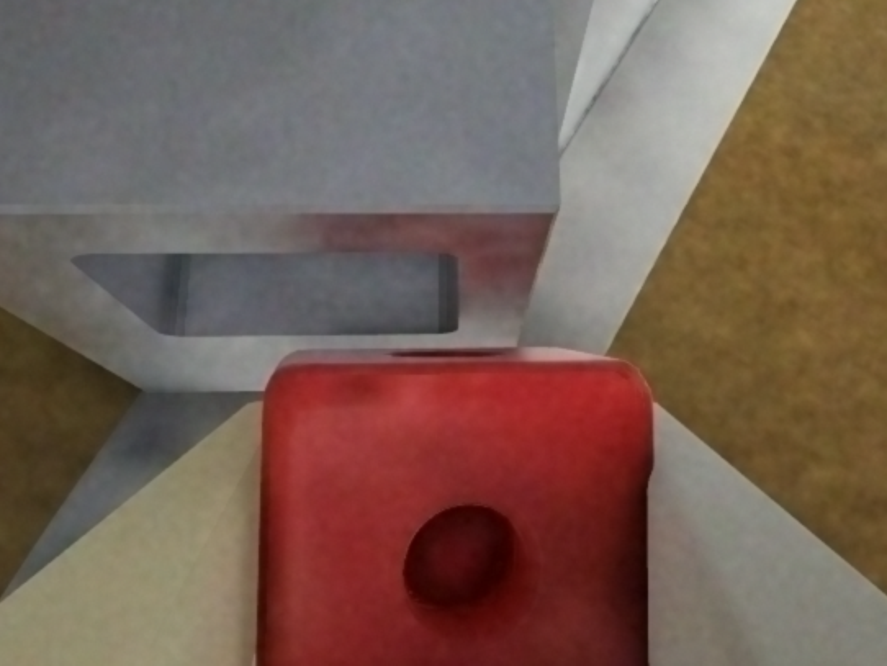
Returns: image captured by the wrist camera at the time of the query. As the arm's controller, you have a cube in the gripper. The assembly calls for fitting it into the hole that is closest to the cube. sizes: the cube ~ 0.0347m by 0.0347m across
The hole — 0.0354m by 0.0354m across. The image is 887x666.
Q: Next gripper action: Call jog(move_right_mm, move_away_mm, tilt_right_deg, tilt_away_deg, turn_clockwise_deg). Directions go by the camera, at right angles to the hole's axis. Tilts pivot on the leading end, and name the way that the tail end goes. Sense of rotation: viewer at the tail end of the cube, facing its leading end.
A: jog(-15.9, 4.2, -1, -14, -7)

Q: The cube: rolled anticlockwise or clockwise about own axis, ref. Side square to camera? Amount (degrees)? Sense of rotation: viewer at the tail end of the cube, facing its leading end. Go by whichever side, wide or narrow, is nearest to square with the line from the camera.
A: Clockwise, 7°

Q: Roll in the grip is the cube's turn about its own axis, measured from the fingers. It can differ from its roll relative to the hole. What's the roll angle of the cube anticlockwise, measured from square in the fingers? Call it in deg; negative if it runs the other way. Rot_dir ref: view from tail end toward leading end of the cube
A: -7
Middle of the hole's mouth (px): [292, 300]
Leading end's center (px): [445, 353]
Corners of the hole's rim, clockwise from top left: [60, 253], [462, 252], [458, 334], [163, 337]
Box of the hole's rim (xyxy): [60, 252, 462, 337]
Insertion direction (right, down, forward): [-0.03, -0.94, 0.34]
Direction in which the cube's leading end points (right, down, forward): [0.00, -0.99, 0.10]
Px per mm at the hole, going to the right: 9.7
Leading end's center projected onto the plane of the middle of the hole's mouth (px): [445, 292]
